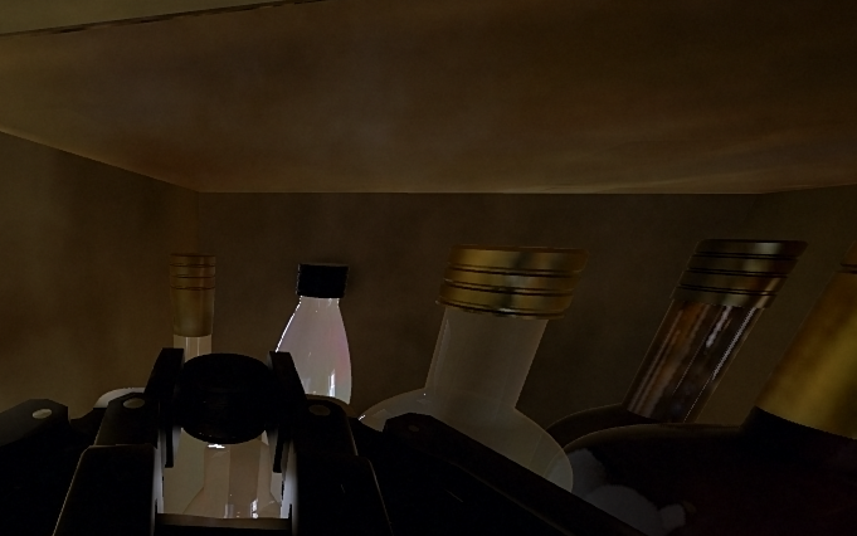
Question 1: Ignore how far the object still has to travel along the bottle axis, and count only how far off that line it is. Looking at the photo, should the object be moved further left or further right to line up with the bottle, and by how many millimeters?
Further right, 6 mm

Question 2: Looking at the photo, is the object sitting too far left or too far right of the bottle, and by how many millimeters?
Too far left, 6 mm

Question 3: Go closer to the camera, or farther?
Farther.

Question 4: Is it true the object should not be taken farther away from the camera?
No

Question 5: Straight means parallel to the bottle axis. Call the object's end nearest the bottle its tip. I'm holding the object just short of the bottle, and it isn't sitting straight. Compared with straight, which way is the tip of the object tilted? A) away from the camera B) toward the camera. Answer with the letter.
A
